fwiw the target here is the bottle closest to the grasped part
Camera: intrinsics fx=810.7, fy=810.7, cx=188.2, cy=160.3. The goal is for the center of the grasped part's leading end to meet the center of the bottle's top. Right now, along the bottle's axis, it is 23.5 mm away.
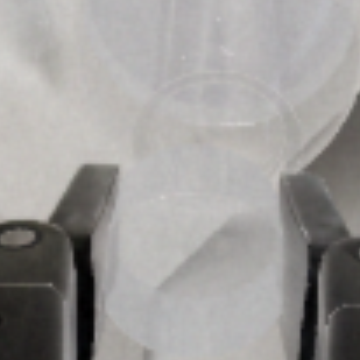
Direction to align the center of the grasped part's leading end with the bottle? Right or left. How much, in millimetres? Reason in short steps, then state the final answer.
Leading end at [195, 224], bottle at [216, 150]
Gap along the axis ≈ 23.5 mm
Pushed straight on, it lands at [200, 147]
Its miss has a component of 16.3 px left
Scale that way ≈ 5.17 px/mm
Offset = 16.3 / 5.17 = 3.2 mm
Answer: right, 3.2 mm
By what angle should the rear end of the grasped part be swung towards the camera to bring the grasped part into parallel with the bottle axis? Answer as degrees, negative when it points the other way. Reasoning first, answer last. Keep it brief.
Leading end at [195, 224]
10 mm back along its center line: [194, 254]
If it were straight, that would be at [193, 264]
The difference has a component of 9.6 px closer to the camera
At about 4.74 px/mm, that's 9.6 / 4.74 = 2.0 mm
Its rear end leans asin(2.0 / 10) = 12° that way, so its leading end points farther from the camera
Answer: -12
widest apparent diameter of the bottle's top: 171 px
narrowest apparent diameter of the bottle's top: 141 px
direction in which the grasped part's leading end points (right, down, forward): [0.03, -0.39, 0.92]
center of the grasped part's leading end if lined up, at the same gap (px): [214, 227]
